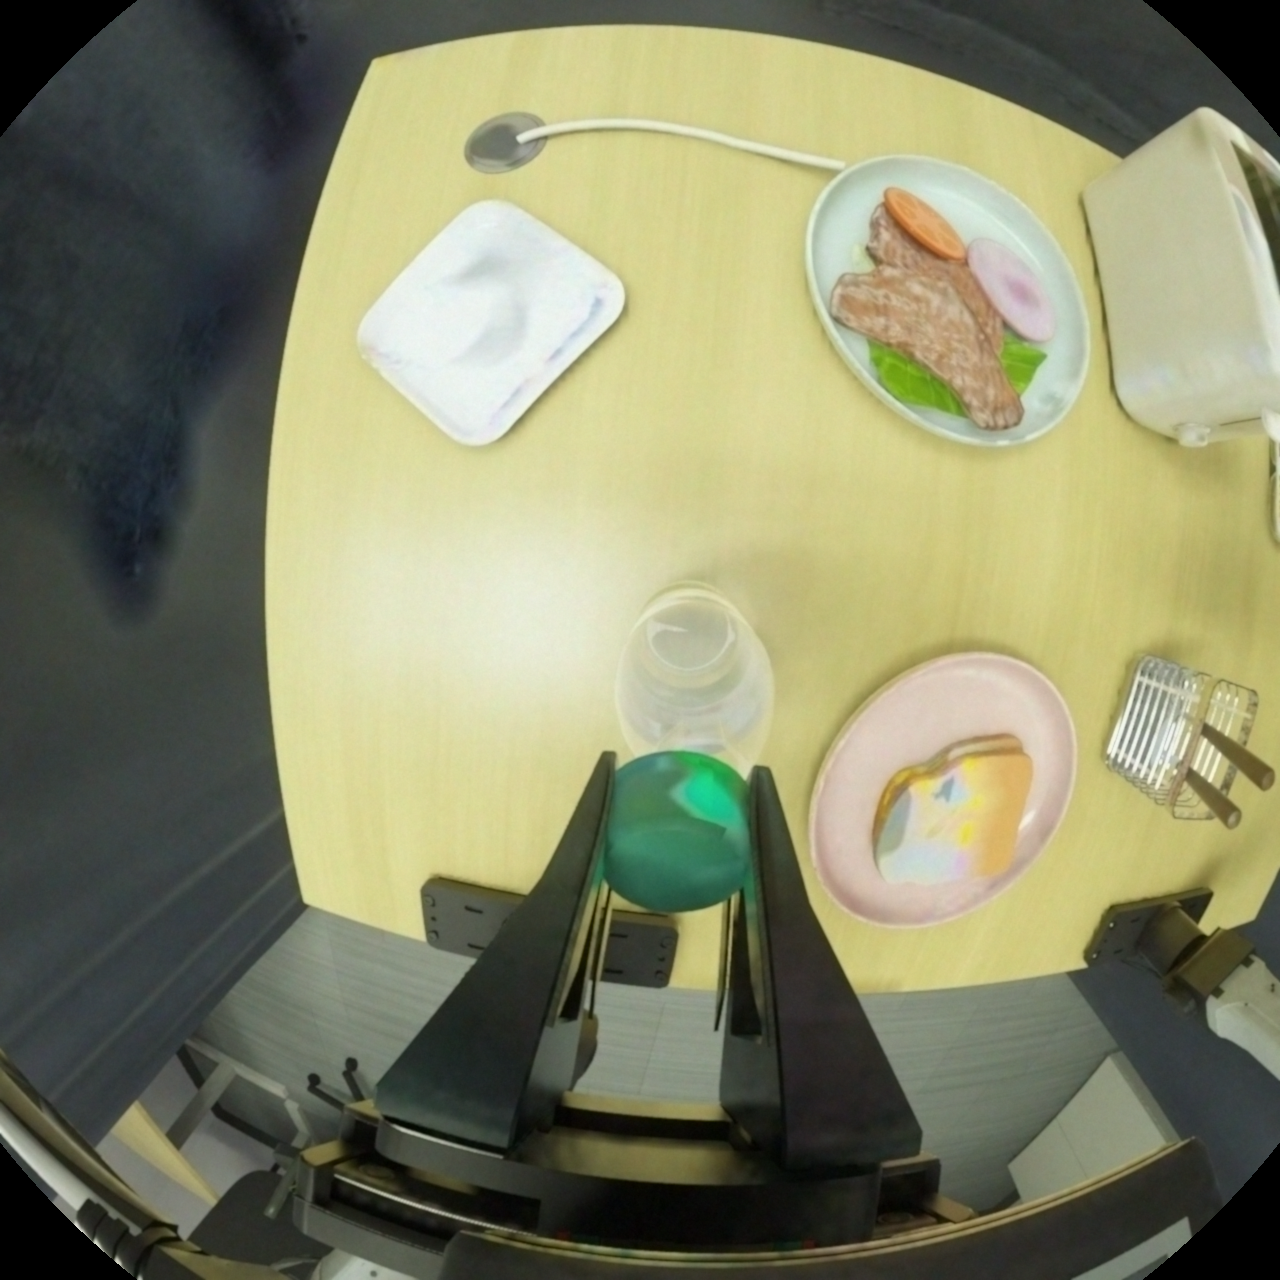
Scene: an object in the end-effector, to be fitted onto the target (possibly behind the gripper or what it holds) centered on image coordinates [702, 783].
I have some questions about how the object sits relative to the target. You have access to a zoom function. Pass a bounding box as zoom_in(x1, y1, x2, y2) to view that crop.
zoom_in(490, 590, 790, 890)
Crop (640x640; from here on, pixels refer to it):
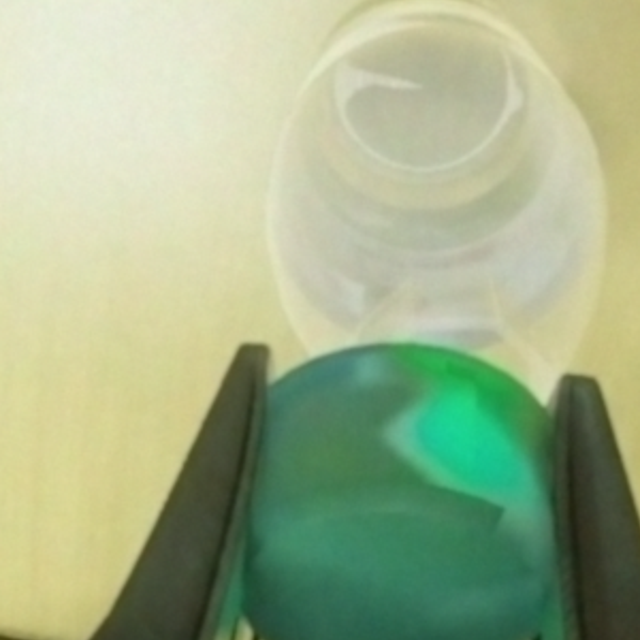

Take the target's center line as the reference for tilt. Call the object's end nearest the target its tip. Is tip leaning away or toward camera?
toward

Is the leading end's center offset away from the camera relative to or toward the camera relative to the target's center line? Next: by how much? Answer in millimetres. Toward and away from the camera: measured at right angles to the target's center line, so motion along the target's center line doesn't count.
Toward, 3.0 mm

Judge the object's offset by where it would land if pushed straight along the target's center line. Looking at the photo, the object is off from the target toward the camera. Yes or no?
Yes

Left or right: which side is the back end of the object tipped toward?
Left
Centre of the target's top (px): [453, 411]
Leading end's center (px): [399, 461]
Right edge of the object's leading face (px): [559, 457]
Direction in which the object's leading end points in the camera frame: [0.08, -0.49, 0.87]
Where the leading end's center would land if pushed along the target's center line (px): [400, 390]
